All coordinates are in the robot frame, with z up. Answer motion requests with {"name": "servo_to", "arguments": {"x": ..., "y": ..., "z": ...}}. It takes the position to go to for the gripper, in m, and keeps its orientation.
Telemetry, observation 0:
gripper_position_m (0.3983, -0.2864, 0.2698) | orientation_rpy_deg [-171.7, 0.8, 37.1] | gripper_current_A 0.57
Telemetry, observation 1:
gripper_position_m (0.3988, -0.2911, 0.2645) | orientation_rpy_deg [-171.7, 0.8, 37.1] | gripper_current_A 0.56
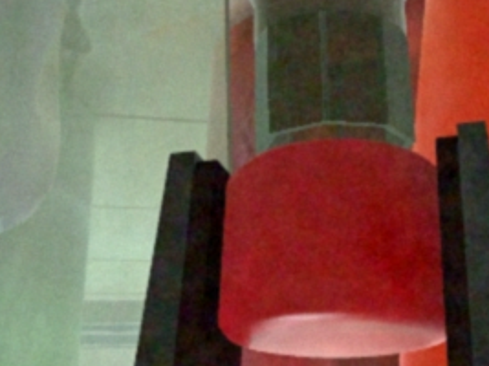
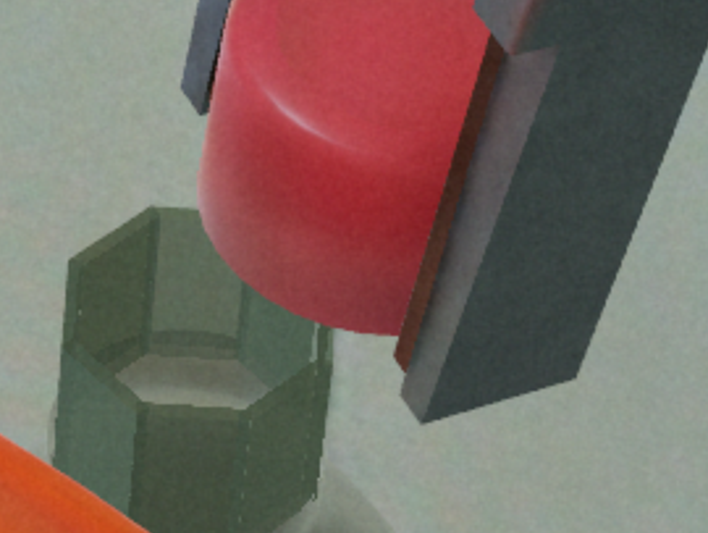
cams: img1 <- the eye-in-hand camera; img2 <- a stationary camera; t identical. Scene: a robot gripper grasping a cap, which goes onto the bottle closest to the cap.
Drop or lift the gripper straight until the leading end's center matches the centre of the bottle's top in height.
{"name": "servo_to", "arguments": {"x": 0.3988, "y": -0.2911, "z": 0.2551}}
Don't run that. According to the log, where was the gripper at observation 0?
(0.3983, -0.2864, 0.2698)
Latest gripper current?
0.56 A
